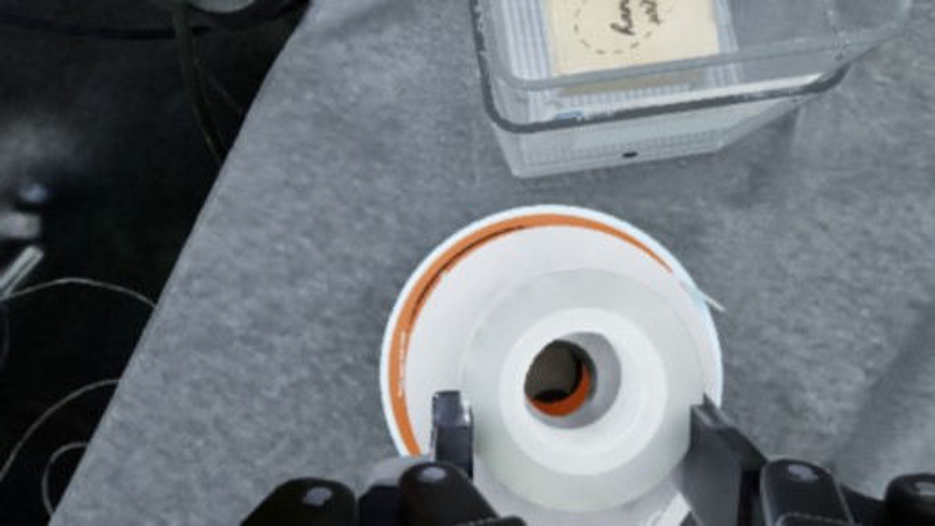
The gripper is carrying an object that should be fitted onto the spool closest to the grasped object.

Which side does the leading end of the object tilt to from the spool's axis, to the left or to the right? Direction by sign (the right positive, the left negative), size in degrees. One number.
-4

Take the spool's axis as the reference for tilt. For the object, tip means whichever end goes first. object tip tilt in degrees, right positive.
-4

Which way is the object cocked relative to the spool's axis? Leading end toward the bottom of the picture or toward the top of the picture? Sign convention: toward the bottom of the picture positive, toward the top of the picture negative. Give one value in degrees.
-12

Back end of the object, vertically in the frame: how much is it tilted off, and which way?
12°, down

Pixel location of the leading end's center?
x=567, y=376

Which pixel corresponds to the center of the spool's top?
x=560, y=377

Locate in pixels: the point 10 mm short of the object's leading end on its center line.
x=575, y=384

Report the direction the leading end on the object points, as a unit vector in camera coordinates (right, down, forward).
[-0.03, -0.02, 1.00]

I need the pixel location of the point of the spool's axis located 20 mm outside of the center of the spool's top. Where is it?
x=568, y=375

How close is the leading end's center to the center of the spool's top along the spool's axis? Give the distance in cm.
Can't tell exactly from nearly end-on: probably 0 to 1.9 cm. A look from the side would help.

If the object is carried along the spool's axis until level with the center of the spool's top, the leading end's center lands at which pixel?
x=561, y=378

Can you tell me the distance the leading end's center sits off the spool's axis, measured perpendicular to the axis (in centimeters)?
0.0

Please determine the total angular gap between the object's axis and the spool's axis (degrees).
12
